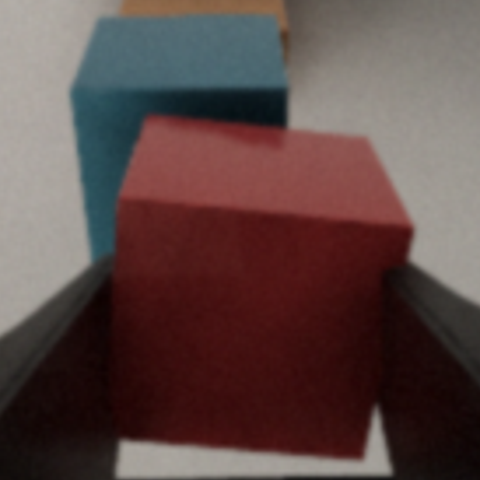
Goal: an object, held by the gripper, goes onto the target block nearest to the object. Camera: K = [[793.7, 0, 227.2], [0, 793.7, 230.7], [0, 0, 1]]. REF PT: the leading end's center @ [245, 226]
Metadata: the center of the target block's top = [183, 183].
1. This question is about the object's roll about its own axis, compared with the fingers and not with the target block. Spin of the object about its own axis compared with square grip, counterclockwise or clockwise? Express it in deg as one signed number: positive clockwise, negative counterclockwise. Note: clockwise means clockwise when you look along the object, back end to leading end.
10.3
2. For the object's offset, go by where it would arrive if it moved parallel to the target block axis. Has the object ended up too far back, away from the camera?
Yes
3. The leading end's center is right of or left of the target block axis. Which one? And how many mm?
12 mm right
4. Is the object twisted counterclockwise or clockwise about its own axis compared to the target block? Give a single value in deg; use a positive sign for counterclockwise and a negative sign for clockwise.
-6.4
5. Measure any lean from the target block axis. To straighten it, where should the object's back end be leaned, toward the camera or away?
It should be leaned away from the camera.
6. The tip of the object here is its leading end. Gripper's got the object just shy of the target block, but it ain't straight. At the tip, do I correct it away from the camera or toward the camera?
Toward
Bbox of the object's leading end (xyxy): [133, 113, 368, 327]
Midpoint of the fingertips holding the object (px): [233, 262]
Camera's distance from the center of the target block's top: 15.5 cm
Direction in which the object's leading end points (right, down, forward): [0.00, -0.41, 0.91]
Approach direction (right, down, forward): [0.00, -0.56, 0.83]
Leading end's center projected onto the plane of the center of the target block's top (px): [244, 200]
